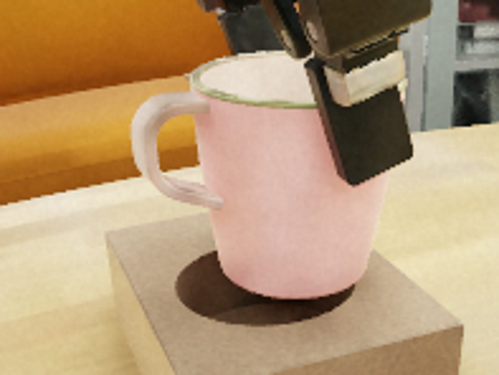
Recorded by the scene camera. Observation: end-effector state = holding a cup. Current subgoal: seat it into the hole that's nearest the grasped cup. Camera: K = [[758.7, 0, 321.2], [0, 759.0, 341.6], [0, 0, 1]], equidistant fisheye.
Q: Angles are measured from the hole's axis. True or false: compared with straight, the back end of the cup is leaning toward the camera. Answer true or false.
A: true
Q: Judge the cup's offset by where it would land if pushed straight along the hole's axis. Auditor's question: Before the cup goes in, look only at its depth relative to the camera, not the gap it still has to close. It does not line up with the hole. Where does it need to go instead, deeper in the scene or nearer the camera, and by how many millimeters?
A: Nearer the camera, 7.4 mm
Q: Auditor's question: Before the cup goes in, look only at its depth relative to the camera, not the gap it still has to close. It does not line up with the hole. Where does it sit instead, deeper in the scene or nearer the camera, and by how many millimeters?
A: Deeper in the scene, 7.4 mm
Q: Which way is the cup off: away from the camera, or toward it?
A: away
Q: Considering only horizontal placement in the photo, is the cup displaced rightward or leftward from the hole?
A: It's displaced rightward.
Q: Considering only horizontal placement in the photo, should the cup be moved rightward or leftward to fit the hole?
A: It should be moved leftward.
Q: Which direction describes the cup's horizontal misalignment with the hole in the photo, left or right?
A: Right
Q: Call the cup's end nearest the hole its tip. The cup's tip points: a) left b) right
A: a
